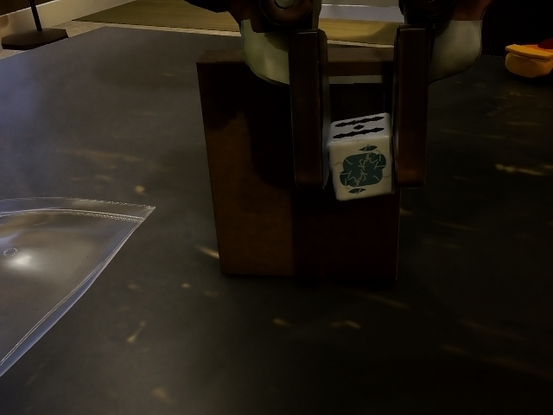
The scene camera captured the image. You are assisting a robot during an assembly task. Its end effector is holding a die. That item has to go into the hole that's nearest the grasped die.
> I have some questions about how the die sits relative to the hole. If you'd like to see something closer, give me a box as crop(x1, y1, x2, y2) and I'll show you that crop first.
crop(270, 50, 450, 230)
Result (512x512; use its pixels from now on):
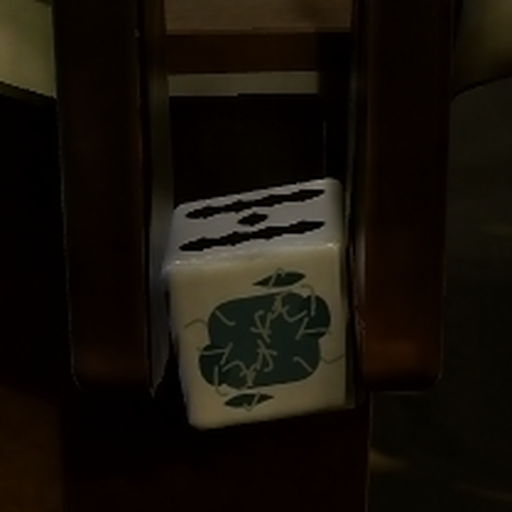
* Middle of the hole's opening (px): (230,185)
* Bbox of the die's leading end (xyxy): [170, 172, 364, 357]
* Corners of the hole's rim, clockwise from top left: (137,94), (327,93), (321,274), (140,272)
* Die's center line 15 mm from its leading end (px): (266,338)
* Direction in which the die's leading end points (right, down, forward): [0.14, -0.48, 0.86]
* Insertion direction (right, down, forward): [0.14, -0.49, 0.86]
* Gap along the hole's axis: 9.9 mm
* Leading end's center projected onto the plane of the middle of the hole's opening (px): (270,227)

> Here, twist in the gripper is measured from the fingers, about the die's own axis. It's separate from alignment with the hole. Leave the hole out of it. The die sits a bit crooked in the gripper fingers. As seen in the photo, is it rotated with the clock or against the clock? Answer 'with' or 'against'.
against

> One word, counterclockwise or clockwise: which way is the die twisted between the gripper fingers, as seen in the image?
counterclockwise

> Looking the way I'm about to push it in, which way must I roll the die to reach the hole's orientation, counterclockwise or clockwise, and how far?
Clockwise, 9.3°.

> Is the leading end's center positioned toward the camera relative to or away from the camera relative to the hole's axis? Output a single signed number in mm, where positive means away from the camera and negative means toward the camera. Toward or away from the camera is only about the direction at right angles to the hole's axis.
4.0

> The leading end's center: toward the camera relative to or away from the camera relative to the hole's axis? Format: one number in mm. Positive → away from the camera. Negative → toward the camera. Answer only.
4.0
